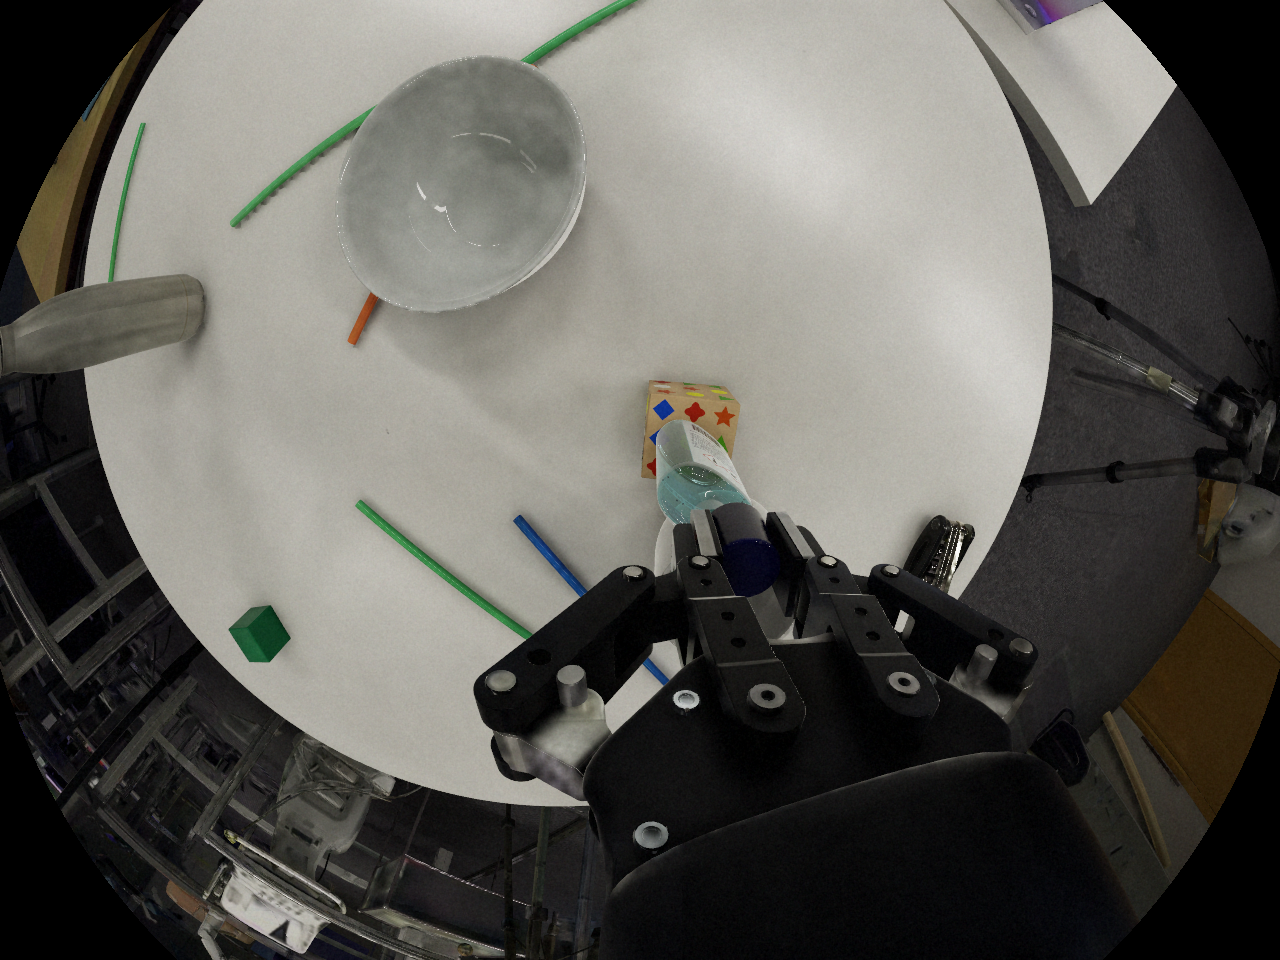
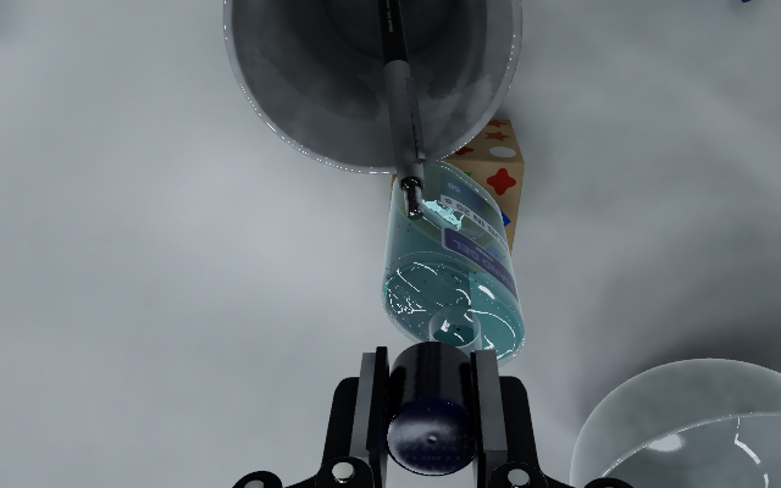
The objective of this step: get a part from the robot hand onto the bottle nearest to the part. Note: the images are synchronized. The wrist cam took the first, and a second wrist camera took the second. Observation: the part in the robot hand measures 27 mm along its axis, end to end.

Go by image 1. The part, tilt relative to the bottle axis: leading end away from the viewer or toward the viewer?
Toward
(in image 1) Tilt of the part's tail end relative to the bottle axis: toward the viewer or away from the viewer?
Away
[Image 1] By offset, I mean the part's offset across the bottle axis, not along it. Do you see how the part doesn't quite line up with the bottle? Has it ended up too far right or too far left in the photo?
It's ended up too far right.
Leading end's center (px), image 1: [733, 529]
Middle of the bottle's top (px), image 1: [710, 516]
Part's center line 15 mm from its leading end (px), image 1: [740, 551]
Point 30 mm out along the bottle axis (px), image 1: [719, 551]
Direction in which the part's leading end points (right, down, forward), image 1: [0.02, -0.42, 0.91]
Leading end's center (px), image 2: [433, 376]
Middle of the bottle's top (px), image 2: [454, 326]
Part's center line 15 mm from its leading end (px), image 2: [432, 410]
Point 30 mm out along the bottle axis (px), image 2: [457, 393]
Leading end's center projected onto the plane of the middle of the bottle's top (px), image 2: [433, 336]
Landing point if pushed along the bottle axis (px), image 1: [726, 509]
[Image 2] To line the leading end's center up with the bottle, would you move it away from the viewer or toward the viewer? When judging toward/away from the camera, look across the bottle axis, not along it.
Toward
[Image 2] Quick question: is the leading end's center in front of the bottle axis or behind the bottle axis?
Behind
